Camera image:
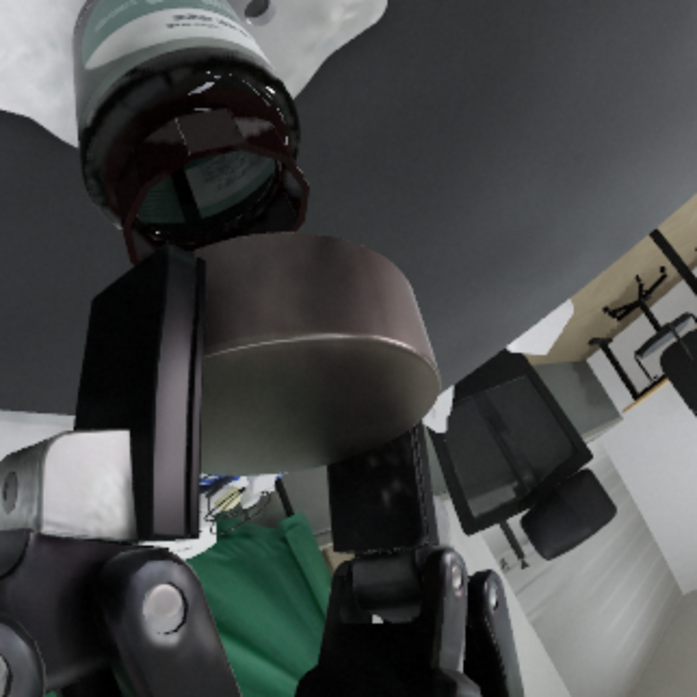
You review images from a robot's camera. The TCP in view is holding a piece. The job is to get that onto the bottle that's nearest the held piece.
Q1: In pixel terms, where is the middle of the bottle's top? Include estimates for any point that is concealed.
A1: [219, 223]
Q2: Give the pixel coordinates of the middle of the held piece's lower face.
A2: [269, 335]
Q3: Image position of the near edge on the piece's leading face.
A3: [234, 237]
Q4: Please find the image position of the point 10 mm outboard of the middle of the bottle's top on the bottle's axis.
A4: [230, 252]
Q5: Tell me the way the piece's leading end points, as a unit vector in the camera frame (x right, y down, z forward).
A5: [-0.18, -0.81, 0.56]
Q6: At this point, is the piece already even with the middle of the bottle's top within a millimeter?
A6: no
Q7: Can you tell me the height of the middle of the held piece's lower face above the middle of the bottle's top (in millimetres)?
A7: 41 mm
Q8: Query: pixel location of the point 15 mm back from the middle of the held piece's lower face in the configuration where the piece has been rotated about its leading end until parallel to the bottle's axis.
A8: [299, 406]
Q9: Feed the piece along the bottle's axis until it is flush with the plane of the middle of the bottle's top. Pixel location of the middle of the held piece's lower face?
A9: [211, 189]
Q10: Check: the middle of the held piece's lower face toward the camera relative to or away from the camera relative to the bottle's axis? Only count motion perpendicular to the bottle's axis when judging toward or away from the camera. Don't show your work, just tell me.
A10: toward
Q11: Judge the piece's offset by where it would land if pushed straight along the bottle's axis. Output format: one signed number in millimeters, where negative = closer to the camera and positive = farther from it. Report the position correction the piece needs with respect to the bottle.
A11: 12
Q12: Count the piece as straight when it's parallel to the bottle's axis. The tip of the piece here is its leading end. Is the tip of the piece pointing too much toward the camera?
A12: No
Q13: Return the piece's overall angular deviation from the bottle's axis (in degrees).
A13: 13°
